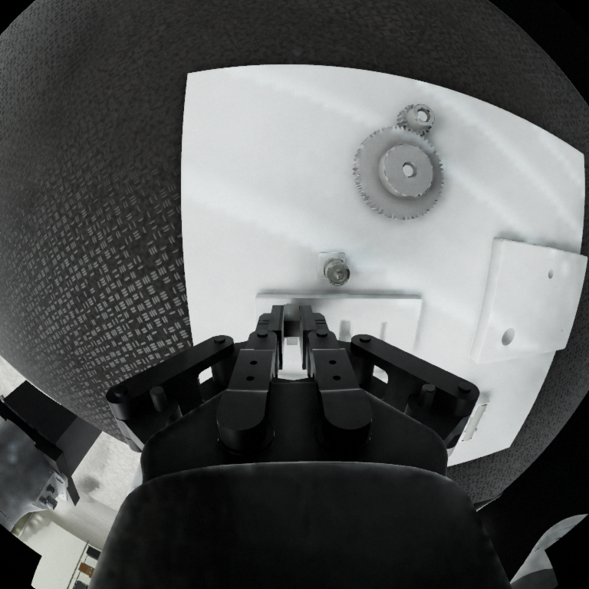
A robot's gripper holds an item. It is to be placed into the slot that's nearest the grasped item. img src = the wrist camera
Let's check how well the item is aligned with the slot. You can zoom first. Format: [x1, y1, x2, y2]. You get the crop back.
[240, 260, 350, 370]
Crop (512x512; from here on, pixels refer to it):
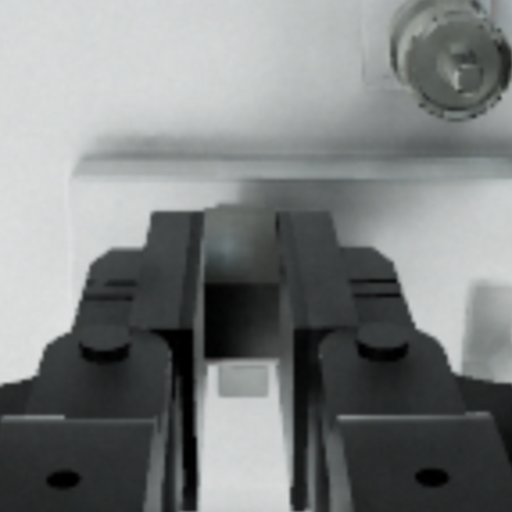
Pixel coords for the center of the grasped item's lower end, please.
(241, 266)
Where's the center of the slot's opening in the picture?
(243, 338)
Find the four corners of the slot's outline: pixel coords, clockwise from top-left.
(218, 276), (271, 277), (268, 397), (217, 397)
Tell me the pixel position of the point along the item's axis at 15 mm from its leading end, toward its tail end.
(241, 297)
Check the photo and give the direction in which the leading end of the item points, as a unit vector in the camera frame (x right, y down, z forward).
[-0.01, -0.18, 0.98]
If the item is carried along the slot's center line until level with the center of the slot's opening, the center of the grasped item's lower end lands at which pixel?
(241, 260)
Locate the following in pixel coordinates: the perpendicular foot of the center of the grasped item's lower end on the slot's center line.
(243, 346)
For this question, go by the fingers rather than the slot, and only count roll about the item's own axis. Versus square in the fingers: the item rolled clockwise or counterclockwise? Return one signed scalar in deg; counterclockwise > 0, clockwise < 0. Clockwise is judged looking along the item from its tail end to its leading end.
0
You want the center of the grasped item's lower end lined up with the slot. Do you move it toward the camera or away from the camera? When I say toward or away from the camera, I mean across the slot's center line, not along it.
Away
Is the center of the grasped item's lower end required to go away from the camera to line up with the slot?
Yes
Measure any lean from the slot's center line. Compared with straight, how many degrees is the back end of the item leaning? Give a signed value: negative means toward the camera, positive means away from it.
-7°
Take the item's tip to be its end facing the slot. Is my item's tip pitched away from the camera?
Yes.
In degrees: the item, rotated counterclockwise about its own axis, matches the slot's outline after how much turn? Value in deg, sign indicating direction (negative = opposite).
-1
